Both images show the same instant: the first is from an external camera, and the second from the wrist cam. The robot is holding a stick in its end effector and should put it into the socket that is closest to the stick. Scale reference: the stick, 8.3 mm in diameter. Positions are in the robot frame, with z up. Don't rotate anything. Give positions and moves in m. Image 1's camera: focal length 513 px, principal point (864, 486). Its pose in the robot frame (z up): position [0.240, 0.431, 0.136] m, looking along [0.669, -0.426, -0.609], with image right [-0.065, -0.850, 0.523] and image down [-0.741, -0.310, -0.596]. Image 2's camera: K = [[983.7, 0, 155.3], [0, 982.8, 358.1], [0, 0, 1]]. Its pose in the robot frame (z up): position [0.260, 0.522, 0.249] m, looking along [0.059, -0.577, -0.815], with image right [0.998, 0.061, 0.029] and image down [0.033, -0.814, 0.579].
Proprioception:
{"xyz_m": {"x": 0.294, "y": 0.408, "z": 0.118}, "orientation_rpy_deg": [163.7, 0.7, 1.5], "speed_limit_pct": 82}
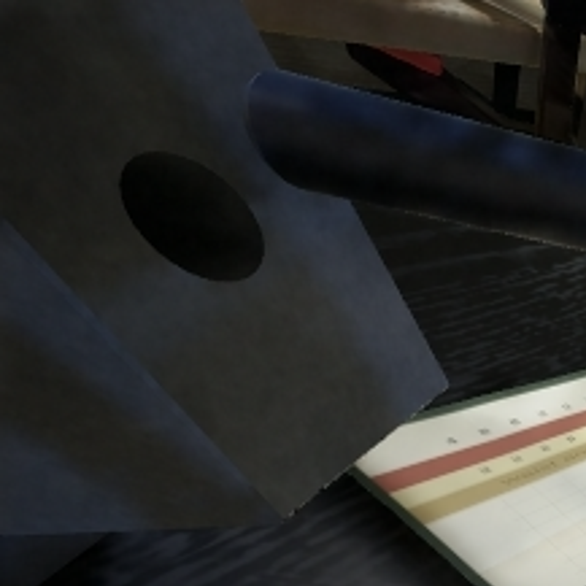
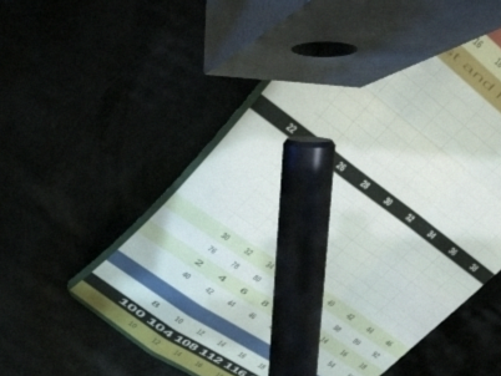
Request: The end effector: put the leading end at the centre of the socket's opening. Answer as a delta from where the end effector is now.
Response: {"x": 0.003, "y": 0.009, "z": -0.015}

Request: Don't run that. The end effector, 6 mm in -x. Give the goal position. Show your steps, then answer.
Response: Now at {"x": 0.294, "y": 0.408, "z": 0.118}
Move by {"x": -0.006, "y": 0.000, "z": 0.000}
x: 0.294 - 0.006 = 0.288
y: 0.408 + 0.000 = 0.408
z: 0.118 + 0.000 = 0.118
Answer: {"x": 0.288, "y": 0.408, "z": 0.118}
